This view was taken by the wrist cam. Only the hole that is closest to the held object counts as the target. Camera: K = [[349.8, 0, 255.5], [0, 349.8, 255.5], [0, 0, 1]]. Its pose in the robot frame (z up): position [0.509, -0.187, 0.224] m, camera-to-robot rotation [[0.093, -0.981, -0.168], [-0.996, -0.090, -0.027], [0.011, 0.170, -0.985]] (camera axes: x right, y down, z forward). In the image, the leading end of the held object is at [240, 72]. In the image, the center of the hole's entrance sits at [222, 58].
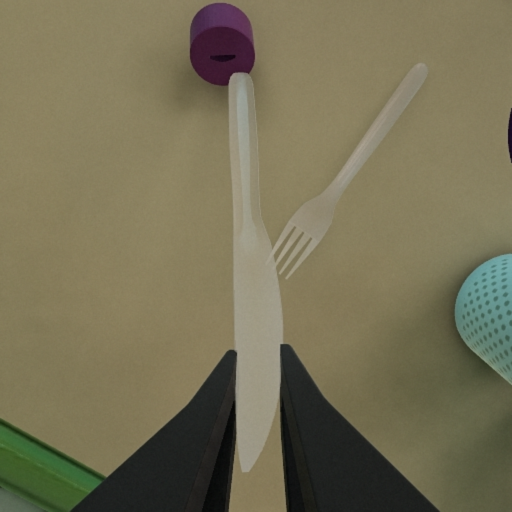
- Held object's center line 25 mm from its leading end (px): [242, 107]
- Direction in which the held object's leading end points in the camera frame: [-0.06, -0.88, 0.47]
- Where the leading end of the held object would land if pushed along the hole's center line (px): [239, 68]
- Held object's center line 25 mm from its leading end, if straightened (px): [242, 110]
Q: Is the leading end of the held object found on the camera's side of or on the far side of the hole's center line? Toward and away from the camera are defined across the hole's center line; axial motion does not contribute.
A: Far side
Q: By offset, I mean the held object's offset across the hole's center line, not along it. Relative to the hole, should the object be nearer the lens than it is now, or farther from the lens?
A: Nearer
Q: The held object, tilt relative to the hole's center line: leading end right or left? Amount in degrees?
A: 1 degree right
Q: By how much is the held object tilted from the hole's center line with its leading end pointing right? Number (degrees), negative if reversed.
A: 1
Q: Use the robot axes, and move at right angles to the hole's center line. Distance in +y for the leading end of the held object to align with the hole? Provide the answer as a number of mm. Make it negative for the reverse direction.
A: 8.2
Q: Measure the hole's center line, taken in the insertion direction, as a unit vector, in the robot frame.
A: [0.82, 0.14, -0.55]
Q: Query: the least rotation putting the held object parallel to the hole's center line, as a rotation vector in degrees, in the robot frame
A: [1, -4, 0]
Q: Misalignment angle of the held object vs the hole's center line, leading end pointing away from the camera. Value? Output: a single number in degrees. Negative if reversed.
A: 4
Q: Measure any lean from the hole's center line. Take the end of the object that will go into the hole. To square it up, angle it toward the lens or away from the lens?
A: Toward the lens
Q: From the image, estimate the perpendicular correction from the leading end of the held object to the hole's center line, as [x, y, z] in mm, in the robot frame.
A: [2.1, 8.2, 5.2]
